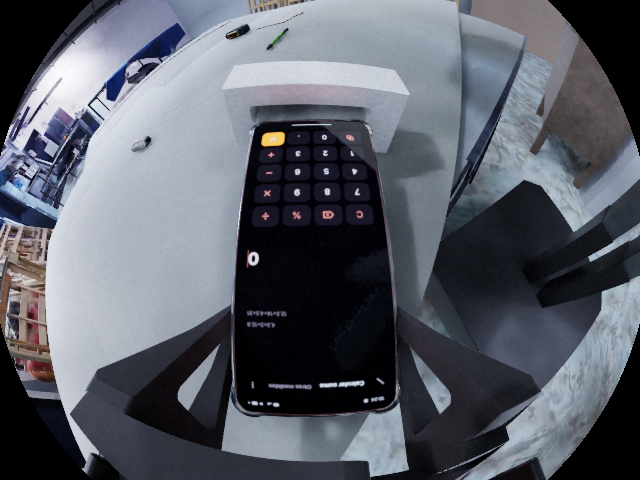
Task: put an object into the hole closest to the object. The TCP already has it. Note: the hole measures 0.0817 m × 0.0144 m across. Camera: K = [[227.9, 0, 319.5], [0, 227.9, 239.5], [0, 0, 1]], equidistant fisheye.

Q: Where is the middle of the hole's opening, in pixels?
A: [310, 112]
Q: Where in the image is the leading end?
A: [310, 122]
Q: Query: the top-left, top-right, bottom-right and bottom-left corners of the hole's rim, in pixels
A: [248, 106], [372, 108], [367, 124], [251, 122]
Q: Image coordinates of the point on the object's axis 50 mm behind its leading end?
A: [311, 185]
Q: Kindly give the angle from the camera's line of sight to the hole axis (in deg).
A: 35°
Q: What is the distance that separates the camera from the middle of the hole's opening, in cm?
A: 16.0 cm
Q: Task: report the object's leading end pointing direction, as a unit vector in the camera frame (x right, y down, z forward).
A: [-0.03, -0.95, 0.32]
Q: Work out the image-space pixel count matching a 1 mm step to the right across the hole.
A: 1.5
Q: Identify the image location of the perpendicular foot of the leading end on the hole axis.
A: [310, 120]
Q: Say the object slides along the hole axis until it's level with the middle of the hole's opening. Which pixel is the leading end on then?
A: [310, 114]
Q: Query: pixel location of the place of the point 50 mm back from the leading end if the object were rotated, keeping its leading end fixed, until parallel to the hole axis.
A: [312, 181]
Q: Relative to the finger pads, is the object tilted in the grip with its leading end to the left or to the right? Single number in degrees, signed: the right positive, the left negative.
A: -2
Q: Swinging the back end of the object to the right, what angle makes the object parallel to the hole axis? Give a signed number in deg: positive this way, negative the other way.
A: 1
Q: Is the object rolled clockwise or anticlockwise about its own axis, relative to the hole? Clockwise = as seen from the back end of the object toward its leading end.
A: Anticlockwise
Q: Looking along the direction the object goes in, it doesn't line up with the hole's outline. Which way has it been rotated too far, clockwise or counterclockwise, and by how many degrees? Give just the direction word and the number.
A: counterclockwise 3
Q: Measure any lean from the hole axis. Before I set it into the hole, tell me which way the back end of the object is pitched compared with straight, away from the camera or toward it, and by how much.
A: Away from the camera by 4°
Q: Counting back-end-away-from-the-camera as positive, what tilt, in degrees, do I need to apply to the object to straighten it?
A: -4 degrees
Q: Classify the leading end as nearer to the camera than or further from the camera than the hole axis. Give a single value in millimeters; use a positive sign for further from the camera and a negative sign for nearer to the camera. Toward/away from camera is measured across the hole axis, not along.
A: 2
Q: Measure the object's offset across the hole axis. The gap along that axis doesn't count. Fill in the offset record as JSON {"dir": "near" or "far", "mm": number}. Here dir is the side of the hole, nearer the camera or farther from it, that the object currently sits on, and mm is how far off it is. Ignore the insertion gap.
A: {"dir": "far", "mm": 2}
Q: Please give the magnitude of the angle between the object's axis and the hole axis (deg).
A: 4°
